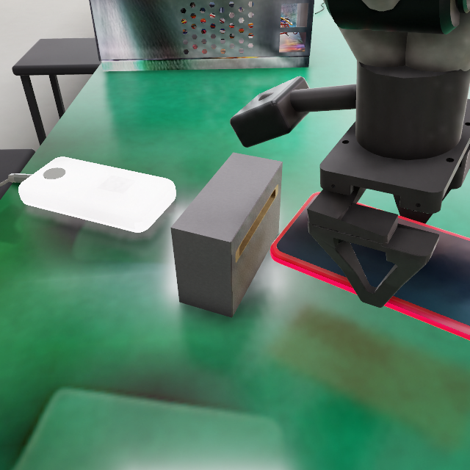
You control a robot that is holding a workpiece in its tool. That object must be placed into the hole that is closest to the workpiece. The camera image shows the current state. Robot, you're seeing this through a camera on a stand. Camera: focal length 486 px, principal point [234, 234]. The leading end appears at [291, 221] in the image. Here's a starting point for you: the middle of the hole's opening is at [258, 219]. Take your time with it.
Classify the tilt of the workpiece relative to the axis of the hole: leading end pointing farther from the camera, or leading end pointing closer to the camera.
Farther
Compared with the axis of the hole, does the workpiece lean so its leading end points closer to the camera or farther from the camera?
Farther
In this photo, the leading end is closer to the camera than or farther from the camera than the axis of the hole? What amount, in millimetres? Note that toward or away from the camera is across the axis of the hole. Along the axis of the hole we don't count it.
Hard to tell from this view: probably between 12.0 mm closer and 2.0 mm farther. I'd look again from closer, or from another side.
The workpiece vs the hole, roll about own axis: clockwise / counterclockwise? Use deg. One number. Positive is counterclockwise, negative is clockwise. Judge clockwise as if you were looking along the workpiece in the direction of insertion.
6
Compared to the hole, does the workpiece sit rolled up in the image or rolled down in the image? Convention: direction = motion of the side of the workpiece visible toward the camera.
Down
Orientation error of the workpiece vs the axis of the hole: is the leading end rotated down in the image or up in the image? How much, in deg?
7 degrees up
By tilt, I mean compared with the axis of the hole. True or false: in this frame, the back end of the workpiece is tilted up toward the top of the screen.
False
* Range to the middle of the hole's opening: 38.7 cm
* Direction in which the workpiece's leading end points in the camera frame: [-0.84, -0.33, 0.42]
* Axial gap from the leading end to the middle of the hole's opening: 26.9 mm
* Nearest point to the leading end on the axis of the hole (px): [291, 227]
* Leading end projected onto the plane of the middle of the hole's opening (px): [258, 213]
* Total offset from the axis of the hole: 5.8 mm
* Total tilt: 11 degrees
